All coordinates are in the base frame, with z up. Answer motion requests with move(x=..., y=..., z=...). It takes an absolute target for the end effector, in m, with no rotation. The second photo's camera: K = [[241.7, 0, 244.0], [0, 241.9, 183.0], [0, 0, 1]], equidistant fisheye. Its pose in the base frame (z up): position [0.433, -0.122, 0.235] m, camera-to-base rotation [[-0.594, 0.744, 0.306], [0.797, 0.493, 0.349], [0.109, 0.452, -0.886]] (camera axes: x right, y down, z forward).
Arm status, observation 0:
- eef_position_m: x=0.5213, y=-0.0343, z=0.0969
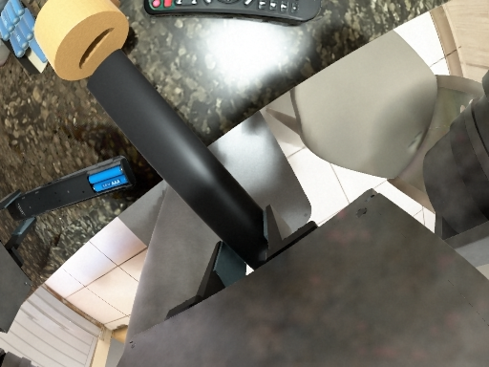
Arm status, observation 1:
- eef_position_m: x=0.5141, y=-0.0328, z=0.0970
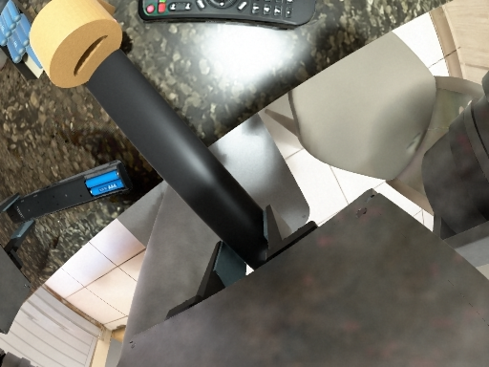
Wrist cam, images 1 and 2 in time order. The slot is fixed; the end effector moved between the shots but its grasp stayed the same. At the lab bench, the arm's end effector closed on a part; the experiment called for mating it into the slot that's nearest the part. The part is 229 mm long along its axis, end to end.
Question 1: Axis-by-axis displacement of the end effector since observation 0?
x=-0.0072, y=0.0015, z=0.0001
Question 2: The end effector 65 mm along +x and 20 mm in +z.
move(x=0.5791, y=-0.0328, z=0.1170)
